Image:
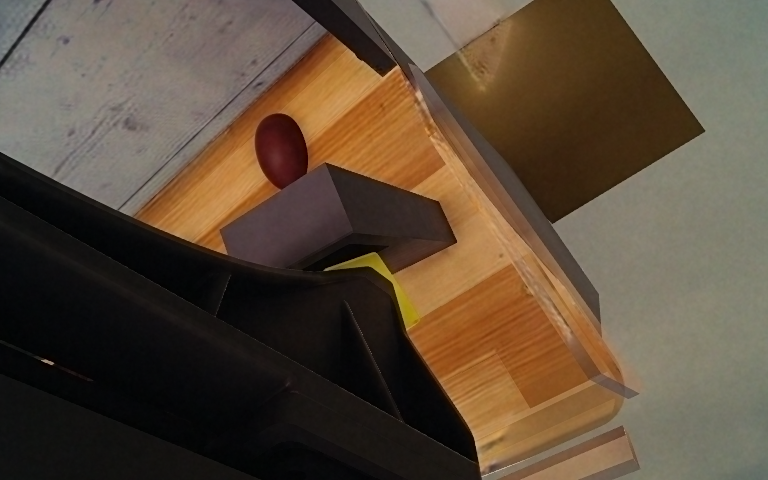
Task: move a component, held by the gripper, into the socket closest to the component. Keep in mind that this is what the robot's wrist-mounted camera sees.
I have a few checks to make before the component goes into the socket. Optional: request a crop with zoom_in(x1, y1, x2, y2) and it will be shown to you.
zoom_in(210, 160, 430, 380)
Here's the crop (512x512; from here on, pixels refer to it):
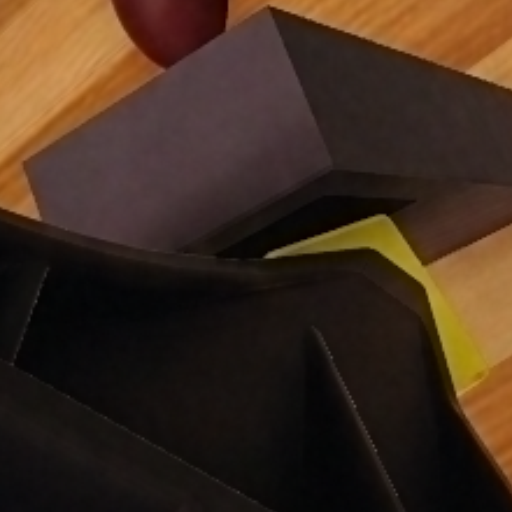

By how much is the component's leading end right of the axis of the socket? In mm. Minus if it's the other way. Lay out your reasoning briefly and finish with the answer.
Leading end at [273, 278], socket at [293, 241]
Gap along the axis ≈ 4.2 mm
Pushed straight in, it lands at [263, 253]
Its miss has a component of 32.2 px left
Scale that way ≈ 6.64 px/mm
Offset = 32.2 / 6.64 = 4.8 mm
=> -4.8

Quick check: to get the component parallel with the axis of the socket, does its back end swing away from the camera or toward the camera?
away

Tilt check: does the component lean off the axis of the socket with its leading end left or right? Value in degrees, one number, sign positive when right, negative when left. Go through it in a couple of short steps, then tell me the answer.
Leading end at [273, 278]
10 mm back along its center line: [307, 334]
If it were straight, that would be at [297, 340]
The difference has a component of 11.5 px right
At about 6.8 px/mm, that's 11.5 / 6.8 = 1.7 mm
Its back end leans asin(1.7 / 10) = 10° that way, so its leading end points left
=> -10

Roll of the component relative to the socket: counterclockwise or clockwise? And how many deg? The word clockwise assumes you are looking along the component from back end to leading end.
counterclockwise, 13°
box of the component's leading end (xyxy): [153, 209, 387, 350]
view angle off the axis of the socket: 78°
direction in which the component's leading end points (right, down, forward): [-0.54, -0.81, 0.23]
